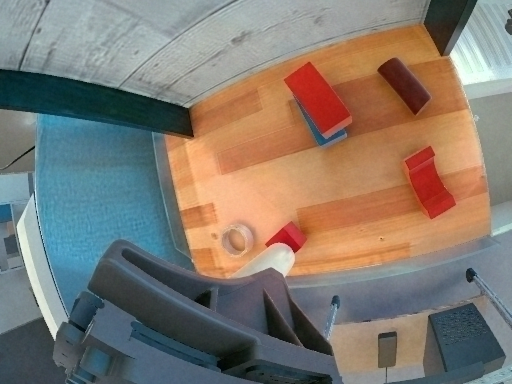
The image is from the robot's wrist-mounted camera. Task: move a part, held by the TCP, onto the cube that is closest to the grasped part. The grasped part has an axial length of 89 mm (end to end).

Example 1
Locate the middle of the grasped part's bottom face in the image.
(280, 257)
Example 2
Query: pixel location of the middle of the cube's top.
(282, 246)
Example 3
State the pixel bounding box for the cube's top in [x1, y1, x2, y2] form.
[264, 227, 301, 264]
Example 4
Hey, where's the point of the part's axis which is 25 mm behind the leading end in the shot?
(272, 265)
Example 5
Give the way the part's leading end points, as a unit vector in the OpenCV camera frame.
[0.37, -0.03, 0.93]
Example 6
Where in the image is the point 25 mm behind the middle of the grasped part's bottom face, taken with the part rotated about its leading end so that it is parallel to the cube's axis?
(270, 267)
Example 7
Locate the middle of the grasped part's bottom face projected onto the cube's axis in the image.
(275, 252)
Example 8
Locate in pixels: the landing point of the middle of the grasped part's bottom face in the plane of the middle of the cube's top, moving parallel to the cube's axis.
(286, 250)
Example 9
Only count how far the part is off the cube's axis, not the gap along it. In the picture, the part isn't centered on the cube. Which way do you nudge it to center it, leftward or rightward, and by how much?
Leftward, 4.4 mm
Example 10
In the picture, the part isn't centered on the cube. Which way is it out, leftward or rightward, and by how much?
Rightward, 4.4 mm
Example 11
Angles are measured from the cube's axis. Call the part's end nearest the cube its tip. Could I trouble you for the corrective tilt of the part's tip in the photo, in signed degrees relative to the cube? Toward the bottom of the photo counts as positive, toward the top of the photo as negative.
-4°
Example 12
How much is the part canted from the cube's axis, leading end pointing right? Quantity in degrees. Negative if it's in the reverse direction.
-3
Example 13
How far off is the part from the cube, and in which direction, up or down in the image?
4.3 mm down
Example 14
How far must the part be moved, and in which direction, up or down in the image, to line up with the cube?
4.3 mm up
